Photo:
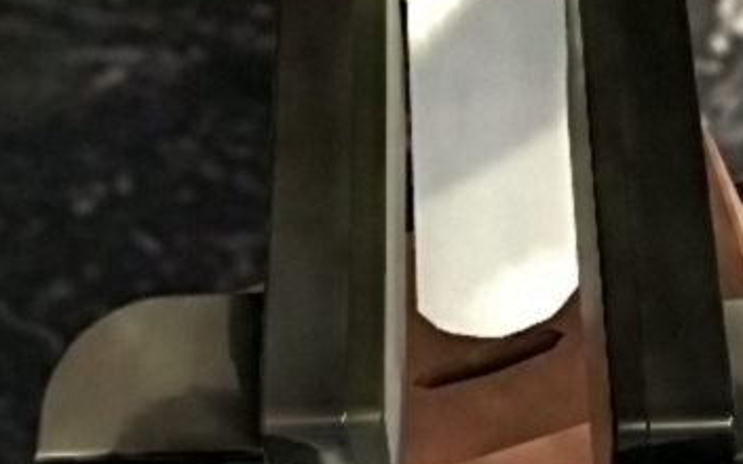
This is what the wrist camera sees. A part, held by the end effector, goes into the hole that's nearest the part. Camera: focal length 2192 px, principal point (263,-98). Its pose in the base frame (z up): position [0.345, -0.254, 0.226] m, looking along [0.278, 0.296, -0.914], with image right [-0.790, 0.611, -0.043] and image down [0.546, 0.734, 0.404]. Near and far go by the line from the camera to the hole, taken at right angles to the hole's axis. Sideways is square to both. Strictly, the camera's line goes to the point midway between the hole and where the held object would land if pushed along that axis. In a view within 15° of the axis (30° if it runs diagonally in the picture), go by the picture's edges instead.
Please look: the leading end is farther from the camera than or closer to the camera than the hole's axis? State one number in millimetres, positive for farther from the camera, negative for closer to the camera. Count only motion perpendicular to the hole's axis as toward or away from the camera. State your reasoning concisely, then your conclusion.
Leading end at (502,327), hole at (488,361)
Gap along the axis ≈ 7.8 mm
Pushed straight in, it lands at (531,374)
Its miss has a component of 34.8 px closer to the camera
Scale that way ≈ 9.86 px/mm
Offset = 34.8 / 9.86 = 3.5 mm
Final answer: -3.5

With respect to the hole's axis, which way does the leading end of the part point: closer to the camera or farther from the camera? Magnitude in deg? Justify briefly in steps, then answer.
Leading end at (502,327)
30 mm back along its center line: (484,135)
If it were straight, that would be at (371,119)
The difference has a component of 62.5 px closer to the camera
At about 10.44 px/mm, that's 62.5 / 10.44 = 6.0 mm
Its rear end leans asin(6.0 / 30) = 12° that way, so its leading end points farther from the camera
Final answer: farther, 12°

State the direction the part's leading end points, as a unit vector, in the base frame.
[0.45, 0.76, -0.47]

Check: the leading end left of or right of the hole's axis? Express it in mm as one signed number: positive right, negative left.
2.5

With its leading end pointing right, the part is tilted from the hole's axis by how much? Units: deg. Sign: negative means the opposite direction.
-12

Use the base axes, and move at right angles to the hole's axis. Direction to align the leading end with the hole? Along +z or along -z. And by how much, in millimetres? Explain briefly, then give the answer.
Move right ≈ -2.5 mm, along [-0.95, 0.13, -0.27]
Move farther from the camera ≈ 3.5 mm, along [0.20, -0.41, -0.89]
z: -2.5 × -0.27 + 3.5 × -0.89 = -2.4 mm
Final answer: -z, 2.4 mm

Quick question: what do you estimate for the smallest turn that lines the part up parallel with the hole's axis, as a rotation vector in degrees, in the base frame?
[9, 3, 14]

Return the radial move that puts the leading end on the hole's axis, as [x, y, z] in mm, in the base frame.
[3.0, -1.8, -2.5]

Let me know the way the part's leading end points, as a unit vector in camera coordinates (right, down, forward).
[0.13, 0.61, 0.78]

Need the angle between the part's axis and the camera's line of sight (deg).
27°

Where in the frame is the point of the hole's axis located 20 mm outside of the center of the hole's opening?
(407,235)

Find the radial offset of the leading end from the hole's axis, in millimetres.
4.3 mm
